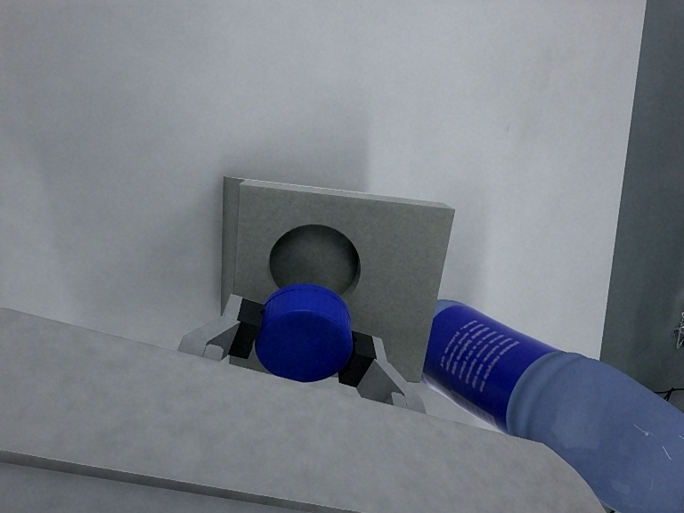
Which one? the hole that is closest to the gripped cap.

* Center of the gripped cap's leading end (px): (304, 321)
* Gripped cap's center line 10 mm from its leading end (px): (304, 336)
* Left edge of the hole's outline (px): (266, 270)
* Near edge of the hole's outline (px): (314, 224)
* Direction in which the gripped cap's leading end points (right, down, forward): [-0.06, -0.50, 0.86]
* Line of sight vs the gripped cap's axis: 39°
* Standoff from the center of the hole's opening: 20.8 mm
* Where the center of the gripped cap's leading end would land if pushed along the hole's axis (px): (305, 302)

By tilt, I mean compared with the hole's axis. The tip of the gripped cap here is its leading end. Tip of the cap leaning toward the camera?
Yes

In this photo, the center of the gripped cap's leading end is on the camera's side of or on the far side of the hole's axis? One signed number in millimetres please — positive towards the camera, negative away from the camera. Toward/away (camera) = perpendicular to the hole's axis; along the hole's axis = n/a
-16.9

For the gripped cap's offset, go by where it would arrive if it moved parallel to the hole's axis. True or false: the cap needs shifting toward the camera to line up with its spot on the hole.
True

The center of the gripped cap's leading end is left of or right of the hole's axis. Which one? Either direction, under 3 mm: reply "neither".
Left

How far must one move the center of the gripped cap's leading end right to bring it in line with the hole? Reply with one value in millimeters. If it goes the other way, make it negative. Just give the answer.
4.3
